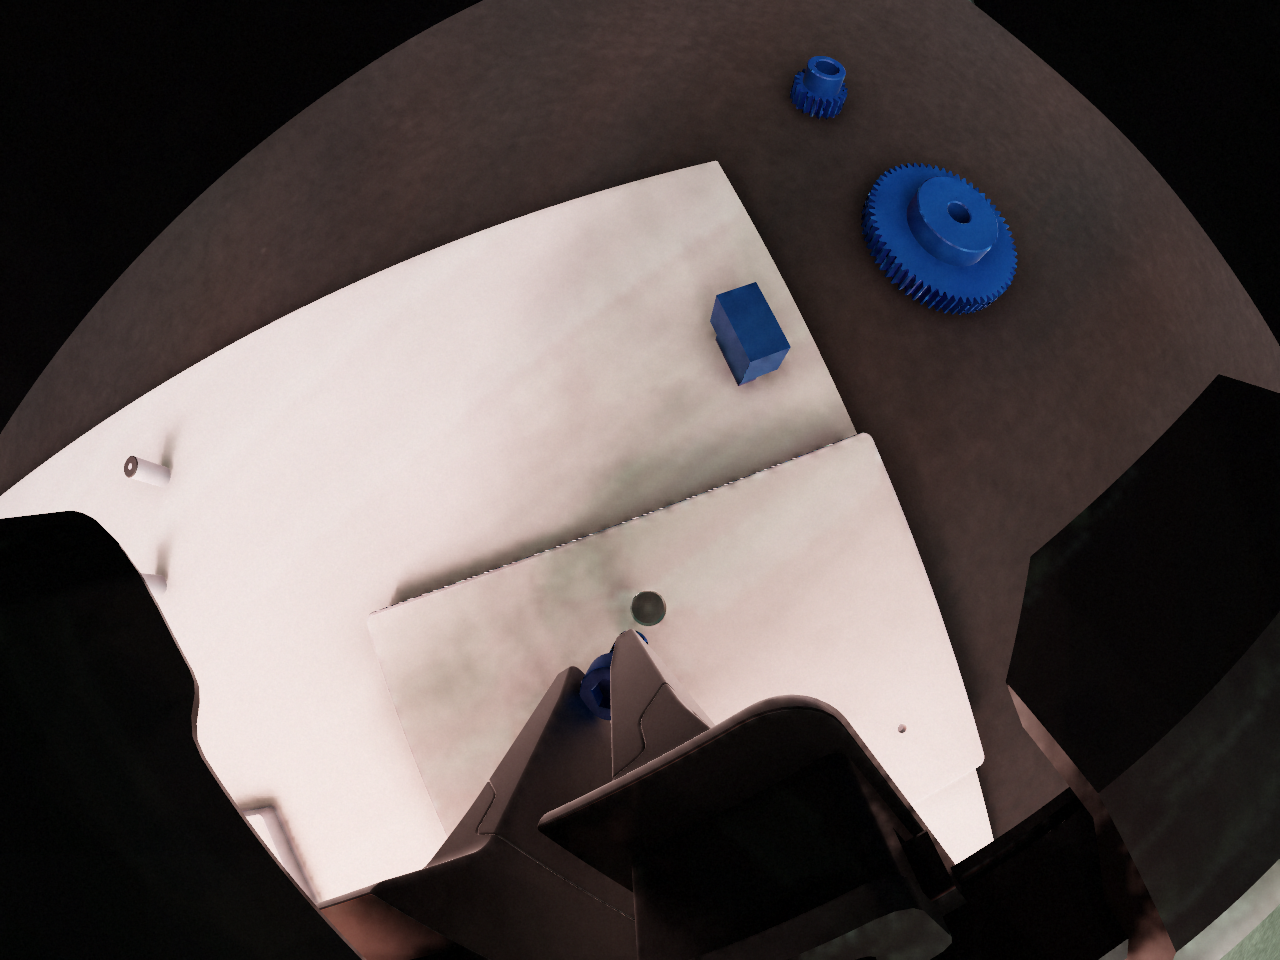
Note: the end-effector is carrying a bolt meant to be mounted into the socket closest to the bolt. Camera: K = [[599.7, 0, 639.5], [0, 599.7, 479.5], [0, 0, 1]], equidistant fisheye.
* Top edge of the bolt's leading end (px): (631, 629)
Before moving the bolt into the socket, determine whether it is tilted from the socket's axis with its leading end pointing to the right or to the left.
Right
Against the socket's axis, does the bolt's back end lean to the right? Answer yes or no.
No
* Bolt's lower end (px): (632, 644)
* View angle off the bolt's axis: 23 deg
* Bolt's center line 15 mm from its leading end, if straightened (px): (631, 650)
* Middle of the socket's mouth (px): (648, 608)
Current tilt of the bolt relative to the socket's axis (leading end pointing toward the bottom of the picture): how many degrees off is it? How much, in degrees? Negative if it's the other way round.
-17
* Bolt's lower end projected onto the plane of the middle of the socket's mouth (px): (632, 642)
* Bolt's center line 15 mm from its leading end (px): (621, 668)
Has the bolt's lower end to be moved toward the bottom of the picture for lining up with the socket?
No
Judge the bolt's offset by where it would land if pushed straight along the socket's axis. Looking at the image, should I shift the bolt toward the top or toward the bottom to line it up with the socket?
Shift it toward the top of the image.
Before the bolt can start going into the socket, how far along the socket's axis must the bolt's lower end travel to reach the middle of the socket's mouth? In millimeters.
Unclear when looking along the axis: probably 4 to 20 mm. A look from the side would settle it.
